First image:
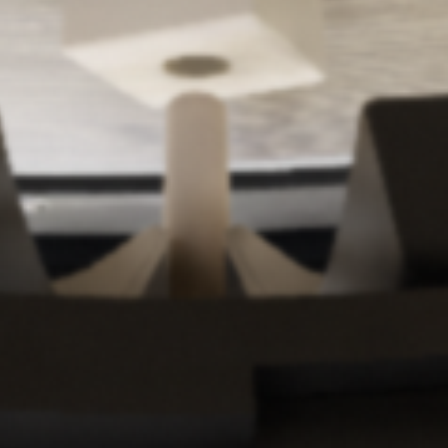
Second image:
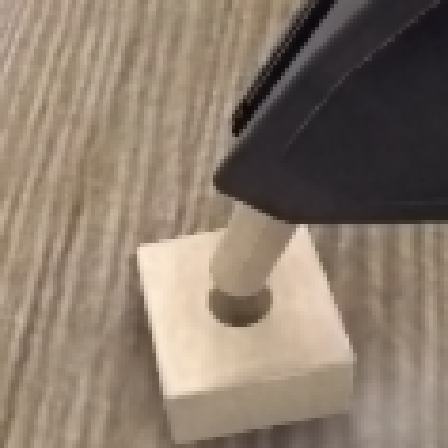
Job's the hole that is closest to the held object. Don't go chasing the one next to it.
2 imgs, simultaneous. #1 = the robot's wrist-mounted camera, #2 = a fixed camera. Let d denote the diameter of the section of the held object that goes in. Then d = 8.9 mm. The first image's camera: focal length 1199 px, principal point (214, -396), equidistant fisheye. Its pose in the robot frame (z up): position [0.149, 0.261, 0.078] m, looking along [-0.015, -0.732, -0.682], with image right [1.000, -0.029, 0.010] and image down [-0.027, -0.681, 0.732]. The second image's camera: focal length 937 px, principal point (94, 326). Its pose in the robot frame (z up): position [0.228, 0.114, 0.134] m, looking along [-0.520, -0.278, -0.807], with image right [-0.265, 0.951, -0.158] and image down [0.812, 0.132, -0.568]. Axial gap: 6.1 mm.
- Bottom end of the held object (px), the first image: (196, 108)
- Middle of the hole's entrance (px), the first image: (197, 68)
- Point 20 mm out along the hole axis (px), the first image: (197, 197)
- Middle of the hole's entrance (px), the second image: (239, 298)
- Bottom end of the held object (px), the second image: (235, 274)
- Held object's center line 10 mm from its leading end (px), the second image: (257, 236)
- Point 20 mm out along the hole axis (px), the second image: (235, 213)
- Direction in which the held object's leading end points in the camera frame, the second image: [-0.17, 0.49, 0.86]
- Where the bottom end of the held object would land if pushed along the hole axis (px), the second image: (237, 298)
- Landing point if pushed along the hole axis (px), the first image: (196, 69)
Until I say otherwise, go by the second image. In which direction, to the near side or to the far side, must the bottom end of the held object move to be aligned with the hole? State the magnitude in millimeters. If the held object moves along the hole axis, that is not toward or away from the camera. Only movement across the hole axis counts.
0.2 mm to the near side
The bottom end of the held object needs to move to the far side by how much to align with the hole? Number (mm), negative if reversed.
-0.2
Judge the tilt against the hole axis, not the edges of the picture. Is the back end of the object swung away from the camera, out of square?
No
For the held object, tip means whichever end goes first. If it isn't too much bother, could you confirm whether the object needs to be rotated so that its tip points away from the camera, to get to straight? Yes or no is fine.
No
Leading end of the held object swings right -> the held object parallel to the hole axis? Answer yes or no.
Yes
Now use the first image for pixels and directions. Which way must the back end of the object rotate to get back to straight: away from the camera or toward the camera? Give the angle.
Away from the camera, 20°
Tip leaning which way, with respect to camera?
Away from the camera.
